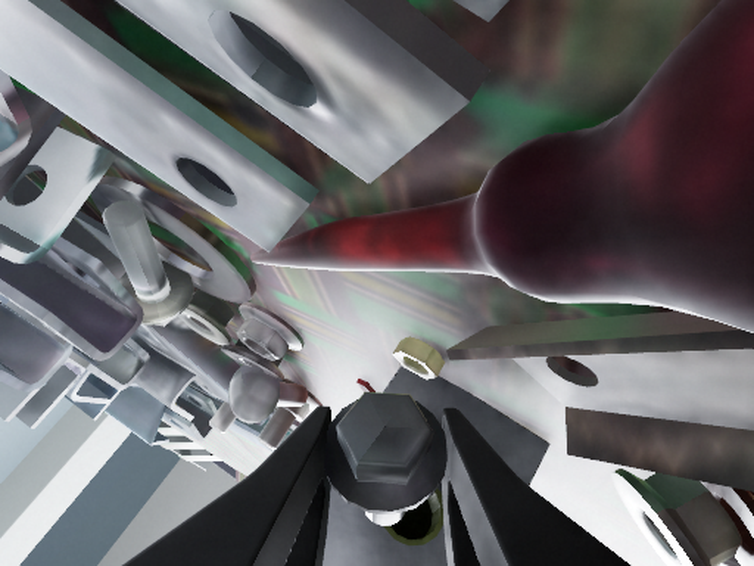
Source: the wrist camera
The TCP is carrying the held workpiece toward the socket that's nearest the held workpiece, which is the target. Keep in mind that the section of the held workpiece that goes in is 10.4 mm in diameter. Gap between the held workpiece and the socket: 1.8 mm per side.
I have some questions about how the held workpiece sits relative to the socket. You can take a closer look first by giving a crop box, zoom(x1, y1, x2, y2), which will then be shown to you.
zoom(300, 376, 490, 566)
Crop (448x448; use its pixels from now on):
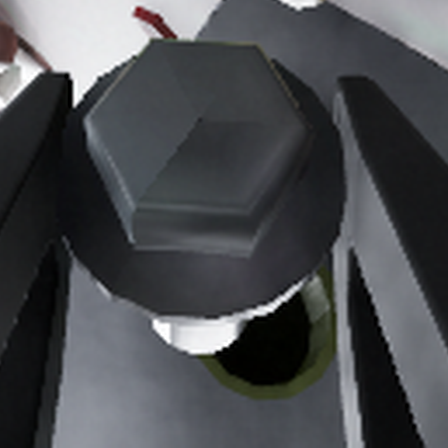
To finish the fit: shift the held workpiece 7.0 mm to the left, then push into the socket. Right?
No. That move goes the wrong way. Swing the held workpiece's tail end 17 degrees toward the bottom of the picture, pivoting on its leading end. Shift the held workpiece 7.0 mm to the right. Then guide it straight in.
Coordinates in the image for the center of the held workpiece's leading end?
[200, 304]
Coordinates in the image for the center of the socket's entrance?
[264, 313]
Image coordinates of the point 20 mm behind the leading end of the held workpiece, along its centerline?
[199, 212]
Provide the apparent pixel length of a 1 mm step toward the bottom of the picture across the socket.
10.2
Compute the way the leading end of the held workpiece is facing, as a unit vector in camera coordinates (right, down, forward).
[0.01, 0.71, 0.71]
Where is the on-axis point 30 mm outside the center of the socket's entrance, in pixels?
[285, 284]
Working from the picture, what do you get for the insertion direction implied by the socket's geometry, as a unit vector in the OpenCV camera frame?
[0.00, 0.47, 0.88]
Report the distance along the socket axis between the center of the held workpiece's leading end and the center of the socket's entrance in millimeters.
Hard to tell from nearly end-on: roughly 7 to 22 mm. A side view would help.
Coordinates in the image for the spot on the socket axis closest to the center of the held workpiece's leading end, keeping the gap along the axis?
[270, 306]
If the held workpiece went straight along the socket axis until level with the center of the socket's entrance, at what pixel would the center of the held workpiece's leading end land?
[199, 312]
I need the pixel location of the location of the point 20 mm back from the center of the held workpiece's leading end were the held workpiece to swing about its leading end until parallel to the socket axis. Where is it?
[203, 283]
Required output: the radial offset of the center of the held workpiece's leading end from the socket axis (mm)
7.0
